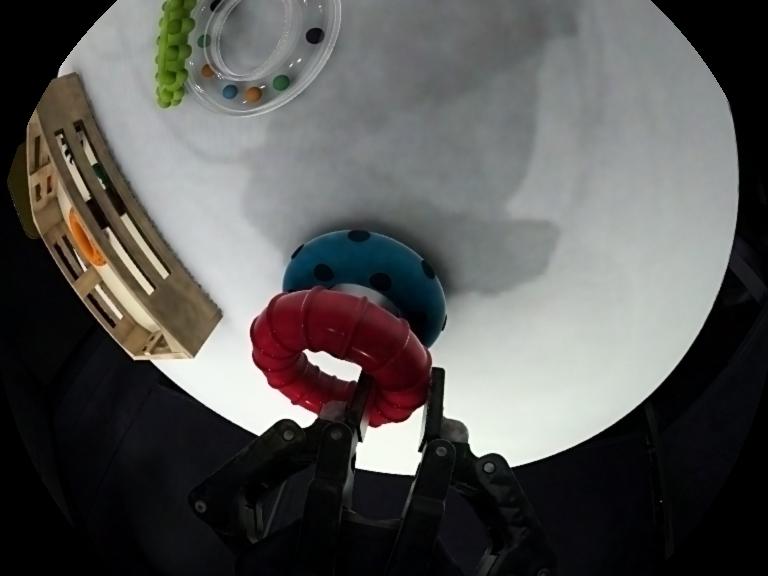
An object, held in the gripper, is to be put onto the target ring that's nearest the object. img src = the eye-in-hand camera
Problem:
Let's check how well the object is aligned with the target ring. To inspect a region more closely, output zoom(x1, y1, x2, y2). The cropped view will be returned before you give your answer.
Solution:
zoom(220, 210, 450, 440)
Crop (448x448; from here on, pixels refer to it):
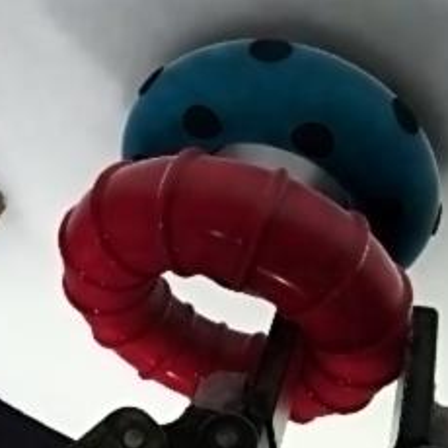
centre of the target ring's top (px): (260, 227)
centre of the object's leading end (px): (244, 269)
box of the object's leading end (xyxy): [114, 153, 388, 349]
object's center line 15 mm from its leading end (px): (227, 311)
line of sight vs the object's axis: 53 degrees
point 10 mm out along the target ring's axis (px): (250, 255)
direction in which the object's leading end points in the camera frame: [0.20, -0.59, 0.78]
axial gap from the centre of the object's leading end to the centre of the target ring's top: 9.9 mm
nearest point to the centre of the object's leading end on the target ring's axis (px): (250, 254)
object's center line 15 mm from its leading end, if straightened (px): (228, 313)
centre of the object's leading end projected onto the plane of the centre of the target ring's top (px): (254, 242)
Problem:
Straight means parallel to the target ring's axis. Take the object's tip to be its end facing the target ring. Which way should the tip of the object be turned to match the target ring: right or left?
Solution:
Left
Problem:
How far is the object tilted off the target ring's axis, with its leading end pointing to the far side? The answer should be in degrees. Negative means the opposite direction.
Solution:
+3
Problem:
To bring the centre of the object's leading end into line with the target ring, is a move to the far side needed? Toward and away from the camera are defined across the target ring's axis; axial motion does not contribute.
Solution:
no
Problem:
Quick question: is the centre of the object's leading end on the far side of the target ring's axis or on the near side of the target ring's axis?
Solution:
far side
